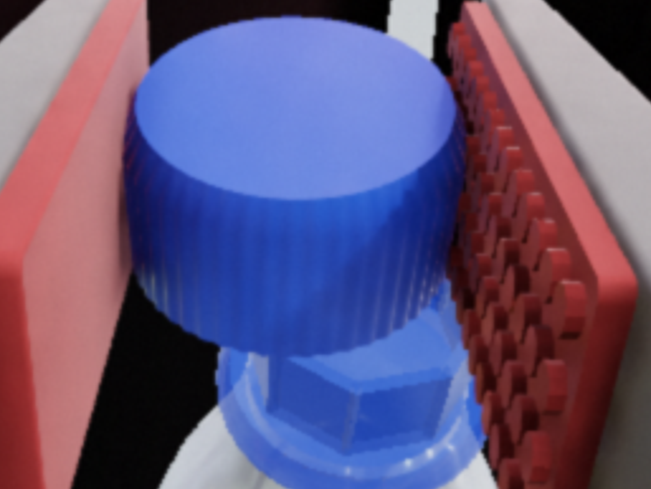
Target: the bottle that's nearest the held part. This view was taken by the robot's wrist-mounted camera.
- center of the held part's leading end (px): (288, 243)
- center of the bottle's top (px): (371, 290)
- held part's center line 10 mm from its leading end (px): (291, 157)
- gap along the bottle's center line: 6.8 mm
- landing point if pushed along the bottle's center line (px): (285, 286)
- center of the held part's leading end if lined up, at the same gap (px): (379, 247)
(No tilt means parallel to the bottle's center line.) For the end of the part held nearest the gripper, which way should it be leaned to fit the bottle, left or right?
right
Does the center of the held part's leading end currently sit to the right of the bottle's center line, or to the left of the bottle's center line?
left
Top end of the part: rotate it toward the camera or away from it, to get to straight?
Toward
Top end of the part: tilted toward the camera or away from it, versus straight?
Away
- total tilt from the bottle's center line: 10 deg
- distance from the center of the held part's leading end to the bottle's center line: 8.7 mm
